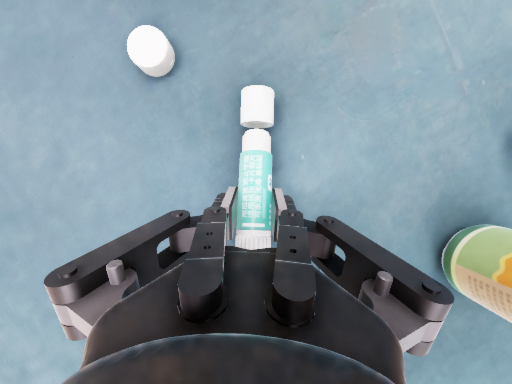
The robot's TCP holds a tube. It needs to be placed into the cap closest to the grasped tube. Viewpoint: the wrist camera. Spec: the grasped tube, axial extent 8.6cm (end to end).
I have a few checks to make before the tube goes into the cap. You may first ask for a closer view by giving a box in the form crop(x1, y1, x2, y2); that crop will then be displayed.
crop(210, 90, 370, 250)
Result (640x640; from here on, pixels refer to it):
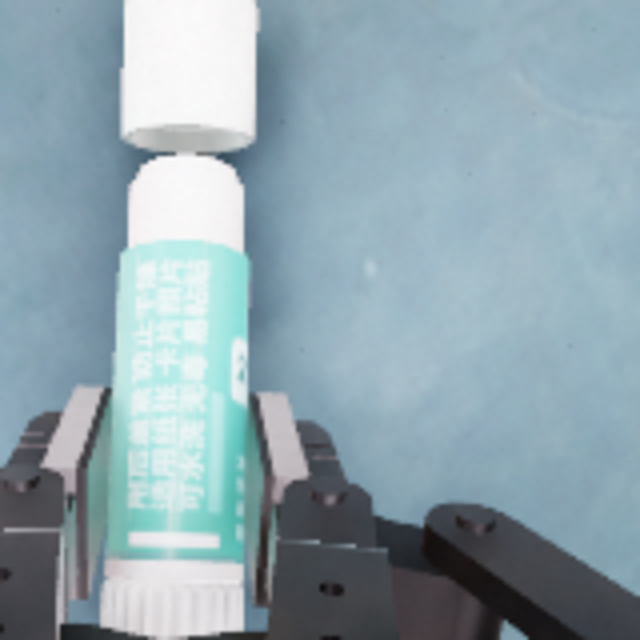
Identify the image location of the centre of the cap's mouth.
(187, 140)
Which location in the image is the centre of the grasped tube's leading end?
(187, 177)
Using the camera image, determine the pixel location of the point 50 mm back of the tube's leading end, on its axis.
(178, 438)
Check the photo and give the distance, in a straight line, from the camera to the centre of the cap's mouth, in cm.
17.4 cm
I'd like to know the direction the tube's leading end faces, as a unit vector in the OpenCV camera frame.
[0.03, -0.98, 0.18]
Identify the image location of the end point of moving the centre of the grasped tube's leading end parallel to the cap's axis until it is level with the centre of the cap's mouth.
(188, 136)
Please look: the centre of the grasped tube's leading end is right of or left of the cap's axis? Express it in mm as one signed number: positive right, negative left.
0.1
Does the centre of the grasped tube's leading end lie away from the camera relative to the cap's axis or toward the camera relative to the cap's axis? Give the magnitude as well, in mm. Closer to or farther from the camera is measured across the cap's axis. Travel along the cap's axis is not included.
Can't tell exactly from this view: probably between 6.0 mm toward and 8.0 mm away. I'd look again from closer, or from another side.
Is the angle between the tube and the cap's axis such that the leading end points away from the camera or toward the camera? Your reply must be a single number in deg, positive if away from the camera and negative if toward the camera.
15
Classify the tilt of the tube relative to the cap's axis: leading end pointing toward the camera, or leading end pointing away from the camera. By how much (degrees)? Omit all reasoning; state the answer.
away, 15°
